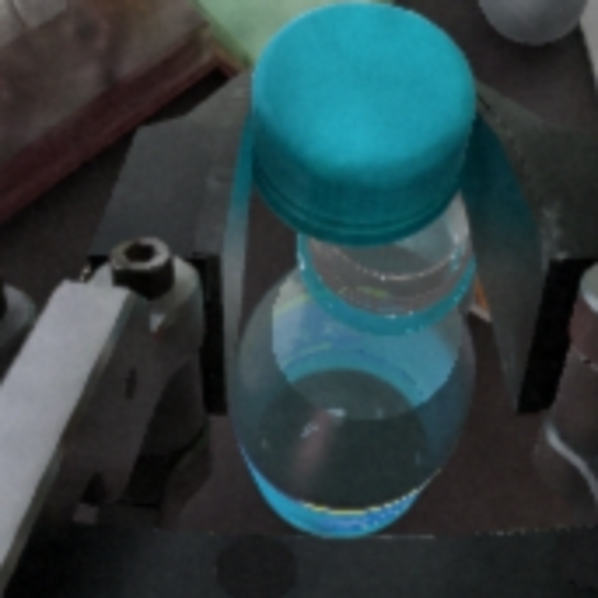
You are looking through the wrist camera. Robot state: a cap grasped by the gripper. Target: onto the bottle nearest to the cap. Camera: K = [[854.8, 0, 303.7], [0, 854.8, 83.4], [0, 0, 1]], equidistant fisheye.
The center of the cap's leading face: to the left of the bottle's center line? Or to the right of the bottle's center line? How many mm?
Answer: 7.4 mm left

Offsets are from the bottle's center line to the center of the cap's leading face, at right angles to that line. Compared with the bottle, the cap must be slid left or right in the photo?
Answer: Right

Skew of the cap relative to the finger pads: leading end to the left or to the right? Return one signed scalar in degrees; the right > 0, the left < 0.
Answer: 0

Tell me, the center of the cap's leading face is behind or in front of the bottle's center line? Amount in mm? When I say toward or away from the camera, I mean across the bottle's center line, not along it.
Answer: 5.8 mm behind

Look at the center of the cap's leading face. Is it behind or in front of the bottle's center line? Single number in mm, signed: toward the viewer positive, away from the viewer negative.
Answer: -5.8

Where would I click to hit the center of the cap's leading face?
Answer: (356,149)

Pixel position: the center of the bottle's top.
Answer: (396,209)

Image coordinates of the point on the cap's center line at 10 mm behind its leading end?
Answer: (361,111)

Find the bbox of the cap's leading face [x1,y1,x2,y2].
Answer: [246, 62, 464, 249]

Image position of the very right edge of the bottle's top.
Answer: (476,223)

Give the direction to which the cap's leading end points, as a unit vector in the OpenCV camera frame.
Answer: [-0.02, 0.59, 0.81]

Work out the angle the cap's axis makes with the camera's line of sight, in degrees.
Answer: 32

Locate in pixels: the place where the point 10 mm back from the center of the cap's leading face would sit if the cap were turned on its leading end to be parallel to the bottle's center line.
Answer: (361,114)

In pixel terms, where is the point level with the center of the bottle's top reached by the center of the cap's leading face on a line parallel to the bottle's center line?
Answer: (354,166)
